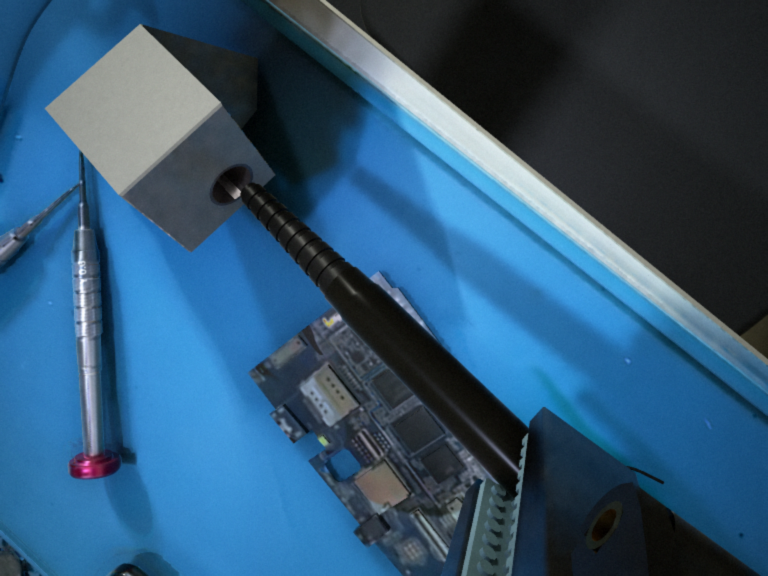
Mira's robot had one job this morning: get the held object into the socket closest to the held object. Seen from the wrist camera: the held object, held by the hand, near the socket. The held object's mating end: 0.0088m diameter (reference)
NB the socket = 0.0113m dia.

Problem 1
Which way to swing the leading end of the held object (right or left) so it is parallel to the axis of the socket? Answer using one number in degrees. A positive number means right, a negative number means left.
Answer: 0.7

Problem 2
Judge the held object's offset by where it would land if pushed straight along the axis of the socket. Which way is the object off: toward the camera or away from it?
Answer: Away from the camera, 2.5 mm.

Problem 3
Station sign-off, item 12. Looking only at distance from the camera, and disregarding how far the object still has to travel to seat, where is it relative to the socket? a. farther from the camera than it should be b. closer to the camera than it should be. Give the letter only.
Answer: a

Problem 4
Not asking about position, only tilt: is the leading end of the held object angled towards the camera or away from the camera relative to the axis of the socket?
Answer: towards
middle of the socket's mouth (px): [231, 184]
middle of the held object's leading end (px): [248, 190]
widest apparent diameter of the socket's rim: 45 px
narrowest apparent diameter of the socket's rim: 28 px
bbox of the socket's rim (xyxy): [212, 166, 250, 203]
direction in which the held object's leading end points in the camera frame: [-0.68, -0.66, 0.33]
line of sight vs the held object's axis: 58.1°
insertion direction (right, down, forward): [-0.65, -0.65, 0.39]
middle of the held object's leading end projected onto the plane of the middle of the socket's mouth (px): [241, 183]
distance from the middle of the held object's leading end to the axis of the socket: 3.2 mm
